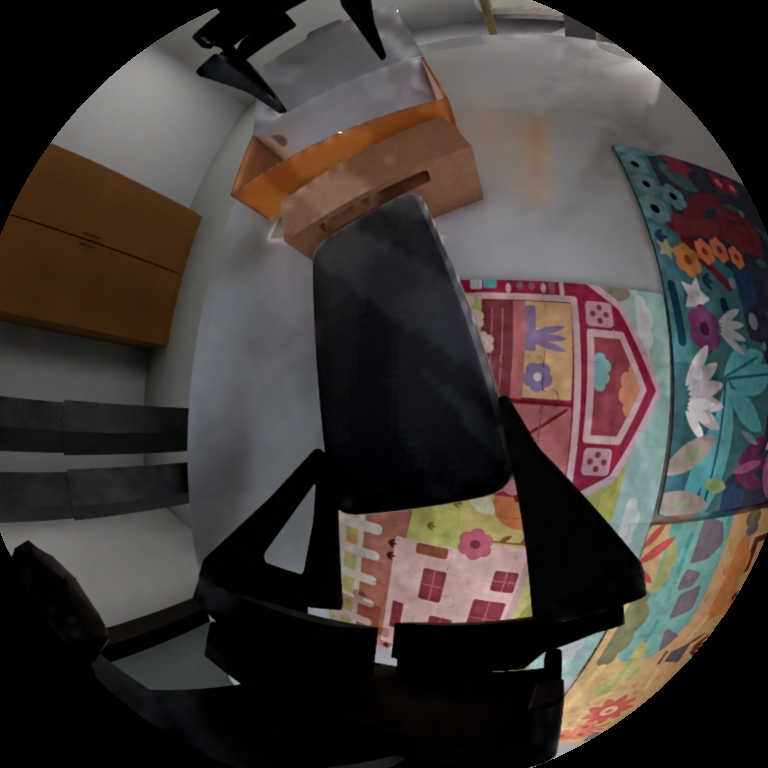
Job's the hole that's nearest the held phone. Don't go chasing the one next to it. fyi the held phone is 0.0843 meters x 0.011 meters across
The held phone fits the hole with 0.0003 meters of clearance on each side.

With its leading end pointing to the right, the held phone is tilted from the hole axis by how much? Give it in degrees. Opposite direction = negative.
+4
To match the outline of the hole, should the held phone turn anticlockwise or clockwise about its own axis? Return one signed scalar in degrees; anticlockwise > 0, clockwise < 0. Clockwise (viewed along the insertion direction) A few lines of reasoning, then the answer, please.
Across its leading end, its midline runs from (322, 246) to (410, 196)
Matched to the hole, that would run from (320, 245) to (411, 198)
So it's rolled about 4° anticlockwise
Answer: -4
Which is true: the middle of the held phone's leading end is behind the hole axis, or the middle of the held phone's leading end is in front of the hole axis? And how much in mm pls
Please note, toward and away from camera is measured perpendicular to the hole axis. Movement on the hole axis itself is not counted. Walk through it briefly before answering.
Leading end at (363, 221), hole at (373, 201)
Gap along the axis ≈ 12.2 mm
Pushed straight in, it lands at (360, 210)
Its miss has a component of 4.5 px away from the viewer
Scale that way ≈ 1.0 px/mm
Offset = 4.5 / 1.0 = 4.5 mm
Answer: Behind, 4.5 mm
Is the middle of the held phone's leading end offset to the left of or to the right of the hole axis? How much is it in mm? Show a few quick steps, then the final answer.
Leading end at (363, 221), hole at (373, 201)
Gap along the axis ≈ 12.2 mm
Pushed straight in, it lands at (360, 210)
Its miss has a component of 15.6 px to the left
Scale that way ≈ 1.45 px/mm
Offset = 15.6 / 1.45 = 10.8 mm
Answer: Left, 10.8 mm
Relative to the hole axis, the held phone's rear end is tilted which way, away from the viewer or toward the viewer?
Toward
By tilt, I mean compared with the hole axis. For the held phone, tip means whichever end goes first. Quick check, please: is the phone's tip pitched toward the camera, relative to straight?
No
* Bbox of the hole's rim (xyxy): [318, 172, 430, 231]
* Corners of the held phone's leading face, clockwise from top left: (318, 243), (406, 191), (413, 201), (327, 250)
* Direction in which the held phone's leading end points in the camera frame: [-0.16, -0.92, 0.35]
